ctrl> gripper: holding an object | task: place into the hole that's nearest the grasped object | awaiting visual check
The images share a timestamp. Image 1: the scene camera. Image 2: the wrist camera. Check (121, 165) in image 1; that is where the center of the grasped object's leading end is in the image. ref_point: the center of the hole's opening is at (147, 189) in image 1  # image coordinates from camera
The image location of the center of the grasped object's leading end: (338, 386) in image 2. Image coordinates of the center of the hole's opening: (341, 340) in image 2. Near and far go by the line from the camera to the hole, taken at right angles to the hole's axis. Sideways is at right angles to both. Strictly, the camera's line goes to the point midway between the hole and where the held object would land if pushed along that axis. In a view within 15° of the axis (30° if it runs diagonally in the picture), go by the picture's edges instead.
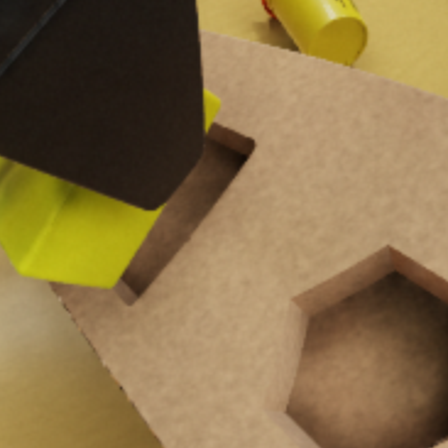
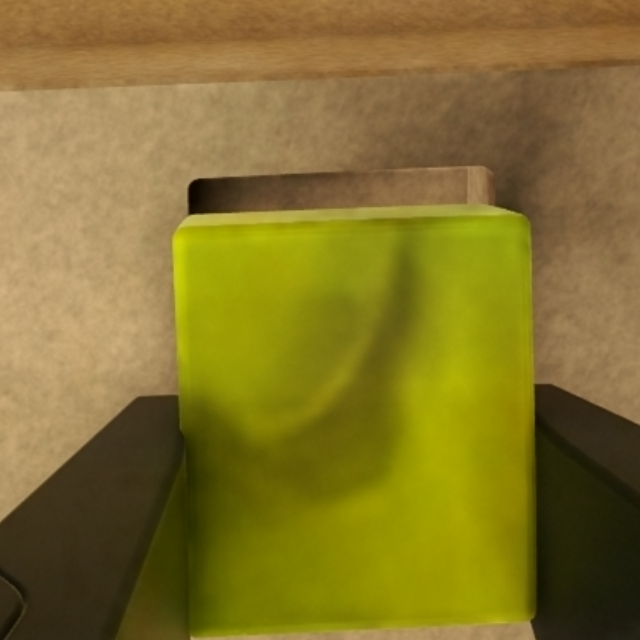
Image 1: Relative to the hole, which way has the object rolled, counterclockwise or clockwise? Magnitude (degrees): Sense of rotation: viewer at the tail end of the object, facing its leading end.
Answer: Clockwise, 0.2°
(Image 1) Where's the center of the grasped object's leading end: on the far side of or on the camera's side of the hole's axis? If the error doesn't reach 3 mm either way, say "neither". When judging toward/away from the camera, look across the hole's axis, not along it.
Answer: neither
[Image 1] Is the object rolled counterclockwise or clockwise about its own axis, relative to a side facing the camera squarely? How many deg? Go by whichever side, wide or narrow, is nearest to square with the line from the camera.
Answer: Clockwise, 7.4°
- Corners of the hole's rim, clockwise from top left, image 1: (156, 95), (259, 142), (129, 310), (57, 224)
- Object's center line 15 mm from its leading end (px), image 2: (361, 429)
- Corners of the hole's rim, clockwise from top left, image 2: (184, 177), (496, 164), (485, 490), (196, 504)
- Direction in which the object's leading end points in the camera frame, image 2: [0.00, -0.10, 1.00]
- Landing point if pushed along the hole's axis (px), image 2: (323, 344)
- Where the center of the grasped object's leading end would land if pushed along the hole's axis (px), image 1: (154, 192)
